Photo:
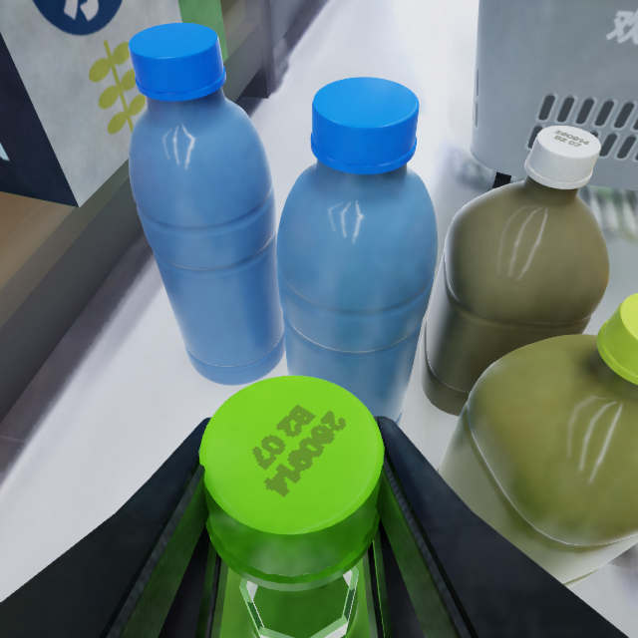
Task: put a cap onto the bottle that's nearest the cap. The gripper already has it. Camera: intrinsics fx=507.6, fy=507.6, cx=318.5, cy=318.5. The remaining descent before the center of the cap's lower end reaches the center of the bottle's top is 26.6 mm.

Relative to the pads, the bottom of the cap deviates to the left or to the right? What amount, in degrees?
0°
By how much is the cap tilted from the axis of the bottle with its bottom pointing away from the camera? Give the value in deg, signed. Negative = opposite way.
-6
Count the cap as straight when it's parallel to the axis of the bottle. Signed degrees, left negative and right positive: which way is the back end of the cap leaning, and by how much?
+3°
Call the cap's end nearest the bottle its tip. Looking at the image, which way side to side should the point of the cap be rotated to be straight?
Right
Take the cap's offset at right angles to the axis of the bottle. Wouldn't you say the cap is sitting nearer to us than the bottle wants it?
No
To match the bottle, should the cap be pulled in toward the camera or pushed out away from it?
Pulled in
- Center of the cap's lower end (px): x=293, y=497
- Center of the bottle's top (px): x=299, y=579
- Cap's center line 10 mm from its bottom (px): x=292, y=469
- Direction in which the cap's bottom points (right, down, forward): [-0.02, 0.73, 0.68]
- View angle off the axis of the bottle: 14°
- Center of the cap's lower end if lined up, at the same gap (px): x=293, y=540
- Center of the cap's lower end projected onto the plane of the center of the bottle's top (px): x=298, y=542
